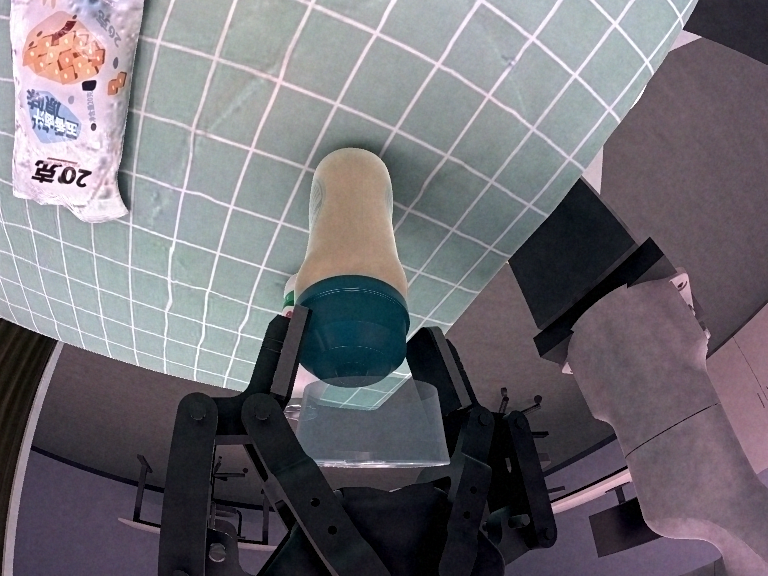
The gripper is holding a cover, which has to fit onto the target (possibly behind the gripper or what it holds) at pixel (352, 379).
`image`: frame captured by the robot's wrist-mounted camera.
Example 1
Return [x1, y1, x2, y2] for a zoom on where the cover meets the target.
[290, 330, 500, 540]
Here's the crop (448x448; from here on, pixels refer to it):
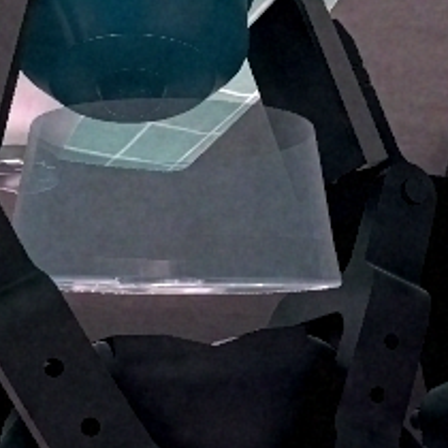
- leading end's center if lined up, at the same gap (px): (134, 137)
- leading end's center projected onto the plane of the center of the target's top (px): (169, 103)
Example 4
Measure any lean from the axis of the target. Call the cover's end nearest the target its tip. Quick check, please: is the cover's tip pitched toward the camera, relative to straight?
Yes
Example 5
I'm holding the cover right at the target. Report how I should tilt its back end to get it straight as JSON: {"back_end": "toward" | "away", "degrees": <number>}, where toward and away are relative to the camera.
{"back_end": "toward", "degrees": 15}
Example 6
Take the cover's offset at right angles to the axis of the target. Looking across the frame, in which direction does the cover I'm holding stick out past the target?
To the right.
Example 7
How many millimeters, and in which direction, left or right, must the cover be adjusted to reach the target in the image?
6 mm, left
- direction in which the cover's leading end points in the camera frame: [-0.01, -0.87, 0.49]
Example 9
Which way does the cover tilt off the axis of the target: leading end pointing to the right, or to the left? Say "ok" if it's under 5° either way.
ok
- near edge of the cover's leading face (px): (171, 97)
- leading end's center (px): (172, 135)
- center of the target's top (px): (133, 104)
